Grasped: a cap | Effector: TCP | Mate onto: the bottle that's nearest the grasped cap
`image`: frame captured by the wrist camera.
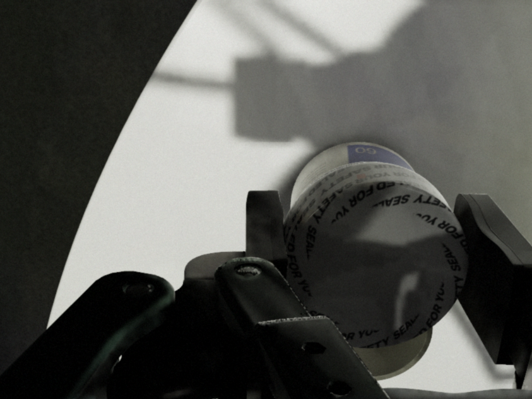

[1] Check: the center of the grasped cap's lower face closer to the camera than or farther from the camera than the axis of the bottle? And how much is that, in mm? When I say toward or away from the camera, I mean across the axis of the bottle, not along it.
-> closer, 31.6 mm

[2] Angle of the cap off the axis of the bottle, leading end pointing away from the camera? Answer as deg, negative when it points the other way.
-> 1

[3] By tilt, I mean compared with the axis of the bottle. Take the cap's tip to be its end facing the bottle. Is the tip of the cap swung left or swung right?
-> It's swung left.
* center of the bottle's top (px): [368, 331]
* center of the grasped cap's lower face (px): [363, 236]
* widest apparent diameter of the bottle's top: 127 px
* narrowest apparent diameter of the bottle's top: 105 px
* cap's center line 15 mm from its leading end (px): [374, 265]
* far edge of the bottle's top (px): [374, 381]
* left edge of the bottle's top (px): [305, 336]
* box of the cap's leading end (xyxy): [284, 161, 442, 305]
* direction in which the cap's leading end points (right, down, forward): [-0.02, -0.42, 0.91]
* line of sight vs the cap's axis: 26°
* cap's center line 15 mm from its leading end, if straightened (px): [366, 268]
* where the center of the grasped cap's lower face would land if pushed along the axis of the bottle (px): [361, 222]
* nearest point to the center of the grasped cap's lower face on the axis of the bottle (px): [370, 347]
